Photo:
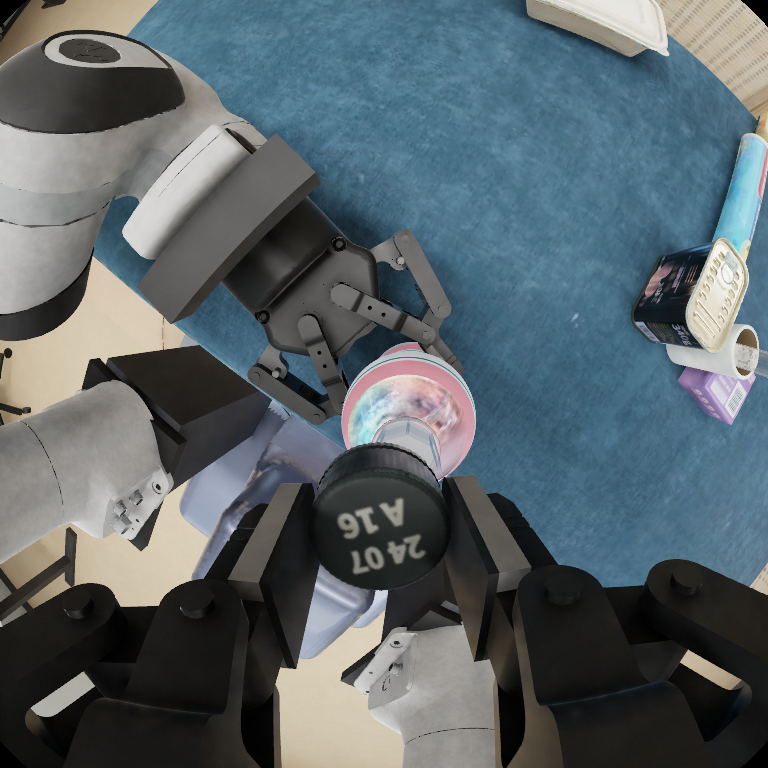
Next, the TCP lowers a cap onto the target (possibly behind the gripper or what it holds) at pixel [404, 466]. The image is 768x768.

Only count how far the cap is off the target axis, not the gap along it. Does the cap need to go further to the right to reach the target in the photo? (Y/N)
Y
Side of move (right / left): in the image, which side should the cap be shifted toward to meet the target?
Right
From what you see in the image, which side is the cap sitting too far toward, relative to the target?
The left
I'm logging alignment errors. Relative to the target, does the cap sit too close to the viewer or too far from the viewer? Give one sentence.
It sits too close to the viewer.
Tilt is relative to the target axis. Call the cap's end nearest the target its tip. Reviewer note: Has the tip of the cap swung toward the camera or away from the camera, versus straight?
The tip has swung 4° away from the camera.
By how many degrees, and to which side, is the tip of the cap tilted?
6° to the left
